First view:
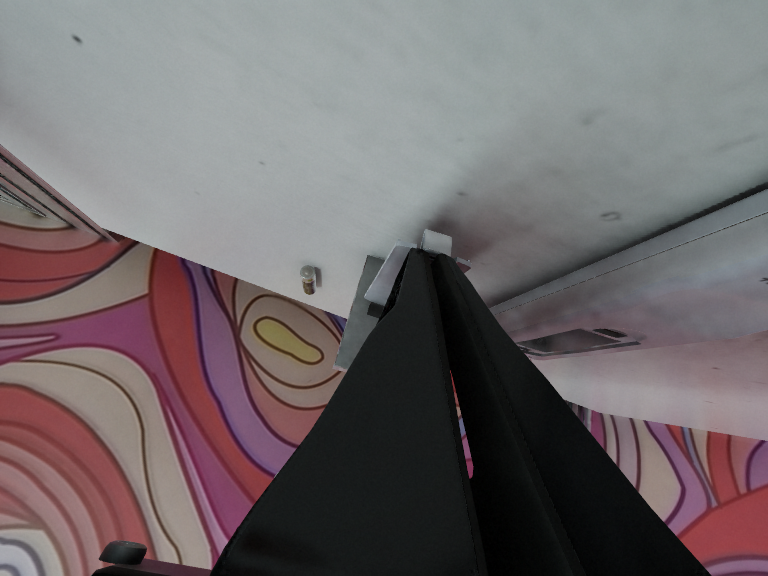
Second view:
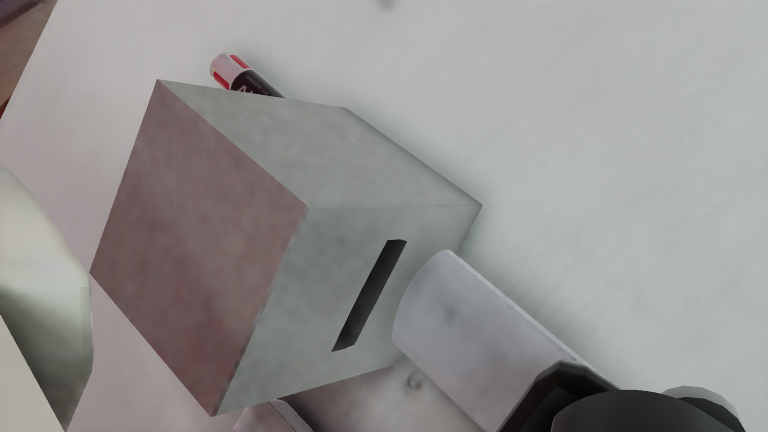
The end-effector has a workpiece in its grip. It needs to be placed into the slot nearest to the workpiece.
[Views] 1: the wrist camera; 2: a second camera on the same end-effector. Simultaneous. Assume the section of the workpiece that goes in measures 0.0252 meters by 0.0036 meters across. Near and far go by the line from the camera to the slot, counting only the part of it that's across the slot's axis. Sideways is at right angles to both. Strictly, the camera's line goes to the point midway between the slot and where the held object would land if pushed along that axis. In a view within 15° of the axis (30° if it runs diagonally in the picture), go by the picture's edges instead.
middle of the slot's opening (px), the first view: (395, 315)
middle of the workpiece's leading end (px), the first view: (387, 304)
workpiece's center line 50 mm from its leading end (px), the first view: (422, 266)
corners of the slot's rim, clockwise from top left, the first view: (370, 300), (423, 316), (420, 331), (366, 315)
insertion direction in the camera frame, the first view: [-0.18, 0.29, 0.94]
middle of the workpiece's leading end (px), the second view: (409, 287)
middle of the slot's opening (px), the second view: (368, 296)
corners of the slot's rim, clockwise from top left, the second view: (386, 240), (408, 238), (353, 346), (329, 352)
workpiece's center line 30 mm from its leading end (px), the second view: (516, 381)
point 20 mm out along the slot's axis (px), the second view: (434, 353)
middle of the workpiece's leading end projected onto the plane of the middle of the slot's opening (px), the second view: (389, 270)
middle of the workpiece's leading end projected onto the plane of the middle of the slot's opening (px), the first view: (385, 307)
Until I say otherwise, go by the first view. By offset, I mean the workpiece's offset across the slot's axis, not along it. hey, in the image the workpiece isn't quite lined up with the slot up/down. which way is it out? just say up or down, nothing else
up
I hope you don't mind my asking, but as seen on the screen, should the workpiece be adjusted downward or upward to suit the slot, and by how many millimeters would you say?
Downward, 4 mm
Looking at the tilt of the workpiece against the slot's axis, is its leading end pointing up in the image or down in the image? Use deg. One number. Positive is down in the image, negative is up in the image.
2
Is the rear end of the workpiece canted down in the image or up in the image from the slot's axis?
up
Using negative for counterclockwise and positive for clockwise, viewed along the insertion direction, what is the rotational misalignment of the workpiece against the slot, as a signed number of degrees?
-3°
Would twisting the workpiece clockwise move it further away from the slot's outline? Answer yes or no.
No
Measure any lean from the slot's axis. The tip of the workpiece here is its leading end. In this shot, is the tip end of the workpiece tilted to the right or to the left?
It's tilted to the left.
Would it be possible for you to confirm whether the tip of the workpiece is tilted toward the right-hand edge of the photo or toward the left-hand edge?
It is tilted toward the left-hand edge.
